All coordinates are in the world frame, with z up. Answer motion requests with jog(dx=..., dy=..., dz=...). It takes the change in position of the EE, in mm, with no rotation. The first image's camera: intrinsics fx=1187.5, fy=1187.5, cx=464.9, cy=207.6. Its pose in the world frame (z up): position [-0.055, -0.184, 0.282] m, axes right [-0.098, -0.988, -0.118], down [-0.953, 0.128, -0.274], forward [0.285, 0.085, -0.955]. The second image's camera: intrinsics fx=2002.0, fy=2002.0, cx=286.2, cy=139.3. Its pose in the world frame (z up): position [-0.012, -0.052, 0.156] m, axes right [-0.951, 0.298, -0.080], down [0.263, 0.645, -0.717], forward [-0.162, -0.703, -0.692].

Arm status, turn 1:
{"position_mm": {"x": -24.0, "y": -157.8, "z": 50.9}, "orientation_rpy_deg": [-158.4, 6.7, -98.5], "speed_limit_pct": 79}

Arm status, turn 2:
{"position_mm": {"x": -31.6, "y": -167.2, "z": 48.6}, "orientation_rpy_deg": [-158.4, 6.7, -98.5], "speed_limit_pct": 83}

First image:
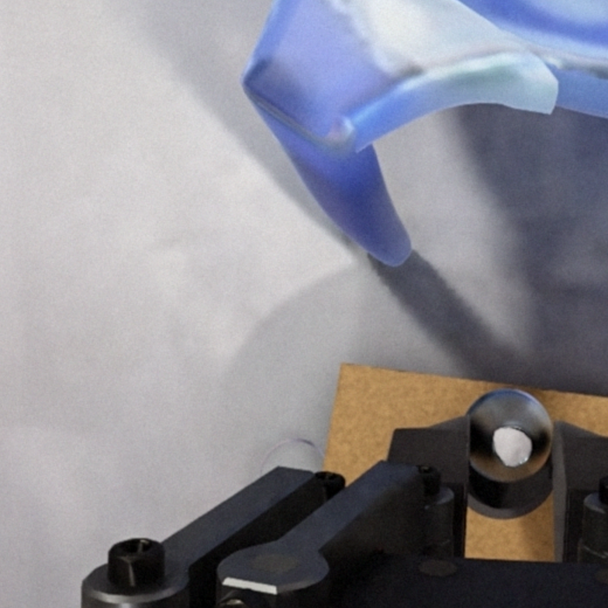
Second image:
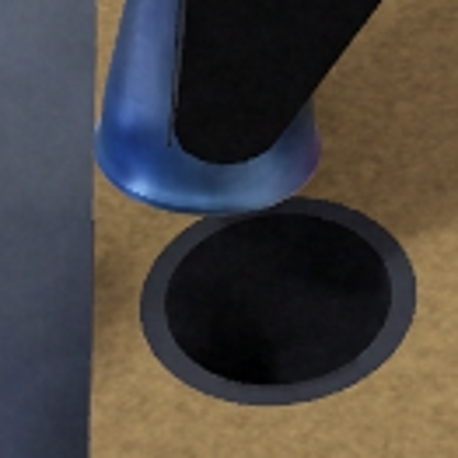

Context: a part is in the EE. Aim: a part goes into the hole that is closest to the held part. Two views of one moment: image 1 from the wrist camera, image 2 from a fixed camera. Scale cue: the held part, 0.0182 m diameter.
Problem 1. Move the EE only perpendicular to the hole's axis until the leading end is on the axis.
jog(dx=-3.7, dy=2.6, dz=0.0)
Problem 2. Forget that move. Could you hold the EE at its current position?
jog(dx=0.0, dy=0.0, dz=0.0)
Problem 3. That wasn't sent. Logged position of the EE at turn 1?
{"x": -24.0, "y": -157.8, "z": 50.9}
